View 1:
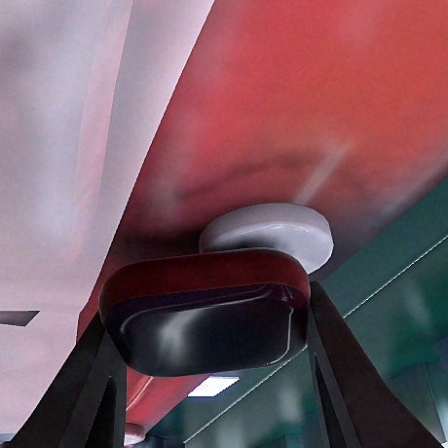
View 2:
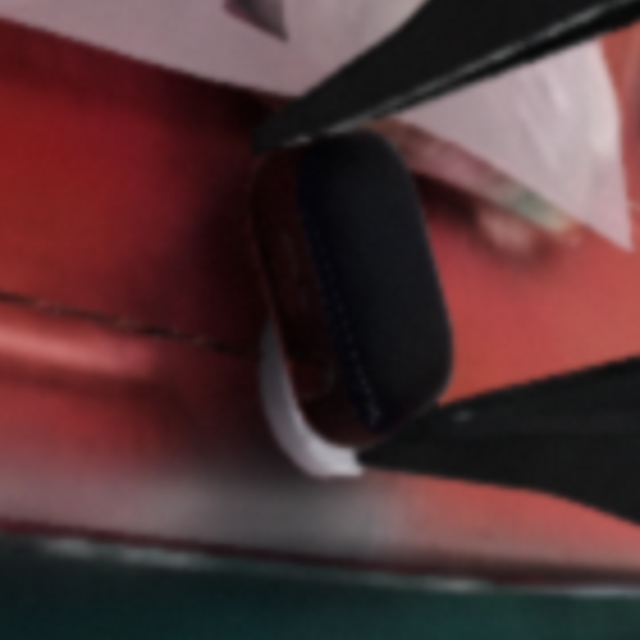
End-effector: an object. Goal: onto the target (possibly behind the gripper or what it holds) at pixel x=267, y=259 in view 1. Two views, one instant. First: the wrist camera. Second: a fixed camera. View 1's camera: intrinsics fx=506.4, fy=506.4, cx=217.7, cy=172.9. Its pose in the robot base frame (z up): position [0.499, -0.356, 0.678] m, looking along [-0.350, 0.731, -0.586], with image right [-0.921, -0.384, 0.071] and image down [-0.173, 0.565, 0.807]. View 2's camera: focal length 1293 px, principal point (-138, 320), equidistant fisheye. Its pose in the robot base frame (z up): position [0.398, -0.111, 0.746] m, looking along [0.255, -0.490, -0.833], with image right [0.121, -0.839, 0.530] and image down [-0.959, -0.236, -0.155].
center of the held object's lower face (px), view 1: (207, 293)
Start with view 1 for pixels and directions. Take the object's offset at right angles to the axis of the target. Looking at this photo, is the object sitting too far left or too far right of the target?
It's sitting too far left.
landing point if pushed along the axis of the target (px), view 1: (206, 277)
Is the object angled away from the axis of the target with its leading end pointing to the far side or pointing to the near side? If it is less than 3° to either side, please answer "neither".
far side
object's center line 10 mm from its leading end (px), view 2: (380, 276)
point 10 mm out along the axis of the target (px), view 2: (400, 366)
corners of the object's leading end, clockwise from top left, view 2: (223, 175), (338, 146), (403, 388), (299, 456)
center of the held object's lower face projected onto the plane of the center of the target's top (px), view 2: (301, 294)
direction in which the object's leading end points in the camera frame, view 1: [-0.07, -0.73, 0.69]
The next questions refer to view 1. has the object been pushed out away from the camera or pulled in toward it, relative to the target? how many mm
pushed out away from the camera, 6.2 mm
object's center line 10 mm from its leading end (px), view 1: (210, 334)
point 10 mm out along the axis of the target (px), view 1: (273, 302)
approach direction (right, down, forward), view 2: [-0.53, 0.15, 0.83]
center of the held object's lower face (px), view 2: (322, 290)
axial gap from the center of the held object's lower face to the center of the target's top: 3.9 mm
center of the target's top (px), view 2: (347, 375)
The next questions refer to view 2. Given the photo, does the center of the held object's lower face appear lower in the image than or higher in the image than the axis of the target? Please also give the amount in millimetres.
higher, 13.2 mm
